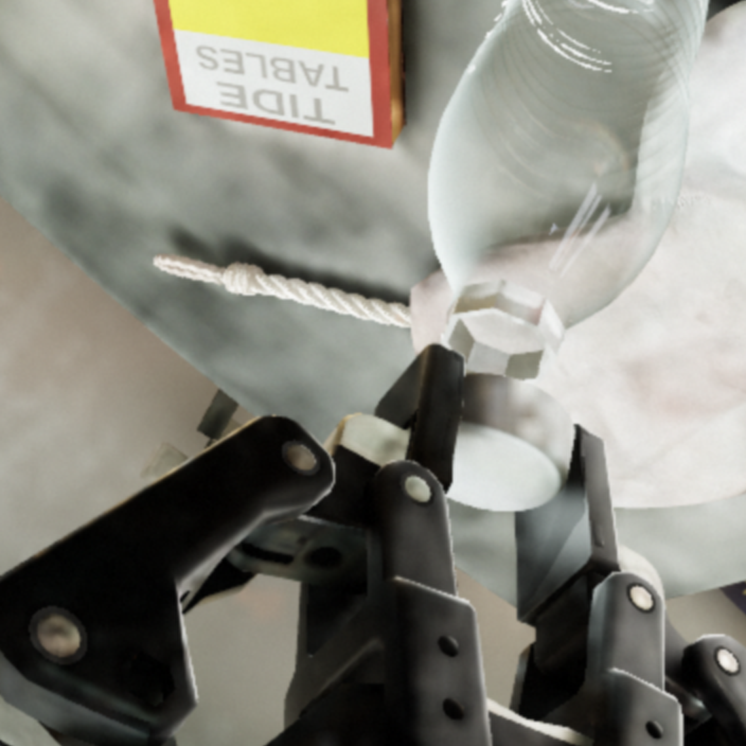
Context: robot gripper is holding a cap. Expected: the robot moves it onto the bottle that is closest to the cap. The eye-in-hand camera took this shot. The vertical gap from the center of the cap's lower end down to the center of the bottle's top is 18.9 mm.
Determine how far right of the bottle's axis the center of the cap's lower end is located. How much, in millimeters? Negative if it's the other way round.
4.6
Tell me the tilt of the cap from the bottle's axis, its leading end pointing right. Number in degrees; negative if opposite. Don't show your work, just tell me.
-4
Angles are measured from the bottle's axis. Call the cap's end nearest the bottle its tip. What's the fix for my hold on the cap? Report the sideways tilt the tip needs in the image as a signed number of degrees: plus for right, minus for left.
4°
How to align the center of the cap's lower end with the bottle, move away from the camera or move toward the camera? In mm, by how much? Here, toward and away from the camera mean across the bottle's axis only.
2.3 mm away
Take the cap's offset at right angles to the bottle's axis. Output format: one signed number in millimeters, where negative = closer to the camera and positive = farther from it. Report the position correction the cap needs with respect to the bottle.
2.3
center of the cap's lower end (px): [498, 421]
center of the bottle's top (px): [497, 349]
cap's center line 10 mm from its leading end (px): [488, 463]
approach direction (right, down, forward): [0.22, -0.61, 0.76]
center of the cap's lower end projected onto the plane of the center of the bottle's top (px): [521, 349]
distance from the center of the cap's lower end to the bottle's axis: 5.1 mm
